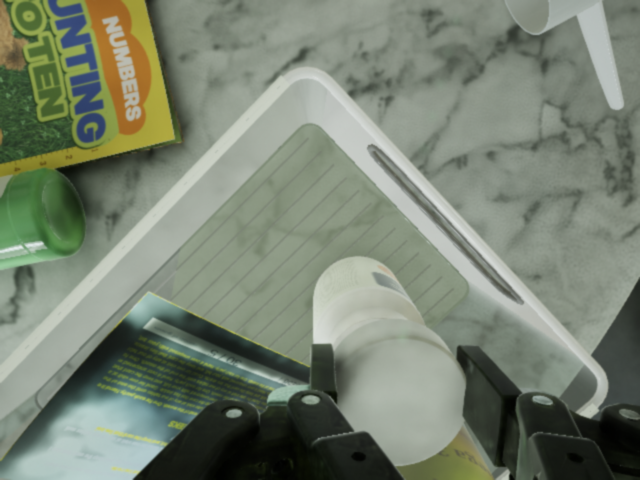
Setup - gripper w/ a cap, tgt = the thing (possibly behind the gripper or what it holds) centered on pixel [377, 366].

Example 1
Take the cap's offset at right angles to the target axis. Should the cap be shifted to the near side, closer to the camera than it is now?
No
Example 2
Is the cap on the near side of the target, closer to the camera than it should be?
Yes
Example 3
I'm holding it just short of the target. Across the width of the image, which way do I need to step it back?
To the left.
